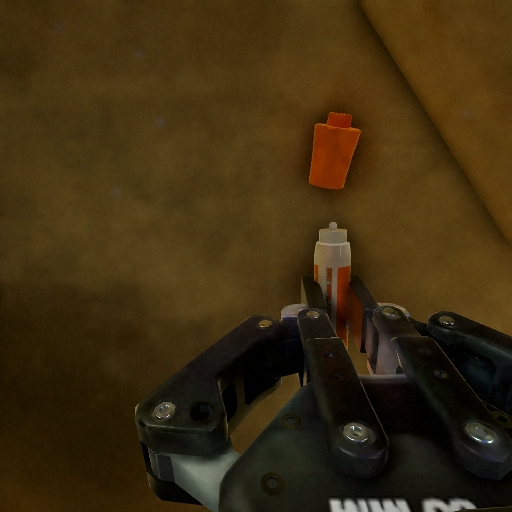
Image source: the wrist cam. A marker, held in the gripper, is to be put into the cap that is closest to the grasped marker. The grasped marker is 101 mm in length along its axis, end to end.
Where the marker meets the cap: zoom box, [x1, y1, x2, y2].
[230, 130, 420, 320]
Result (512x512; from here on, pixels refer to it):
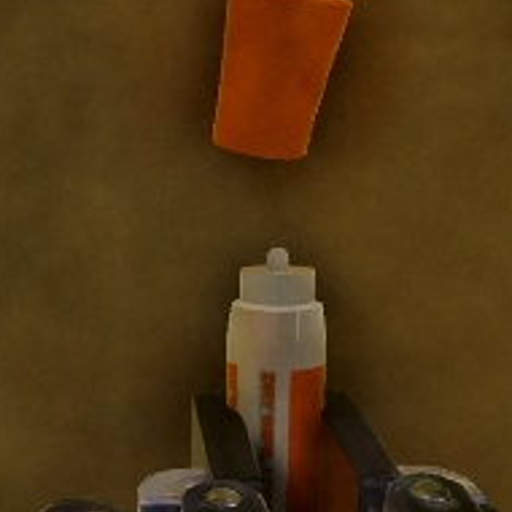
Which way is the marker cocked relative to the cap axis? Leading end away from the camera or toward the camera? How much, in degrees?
away, 12.0°
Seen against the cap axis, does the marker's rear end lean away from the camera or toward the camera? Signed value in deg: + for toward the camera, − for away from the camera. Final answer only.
12.0
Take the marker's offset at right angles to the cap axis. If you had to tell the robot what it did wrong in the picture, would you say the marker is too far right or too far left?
I'd say it's too far right.
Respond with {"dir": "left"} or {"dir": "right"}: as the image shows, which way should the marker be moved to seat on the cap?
{"dir": "left"}
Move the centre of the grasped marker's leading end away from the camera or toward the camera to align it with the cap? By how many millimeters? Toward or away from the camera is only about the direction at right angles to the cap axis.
toward, 2.0 mm
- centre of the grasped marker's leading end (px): (278, 247)
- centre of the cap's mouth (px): (258, 145)
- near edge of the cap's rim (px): (255, 155)
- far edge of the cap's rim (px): (261, 136)
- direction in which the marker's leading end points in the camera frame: [-0.03, -0.98, -0.22]
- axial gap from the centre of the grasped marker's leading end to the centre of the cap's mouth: 17.2 mm
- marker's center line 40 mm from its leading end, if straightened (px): (232, 439)
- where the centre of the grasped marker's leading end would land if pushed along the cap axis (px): (301, 150)
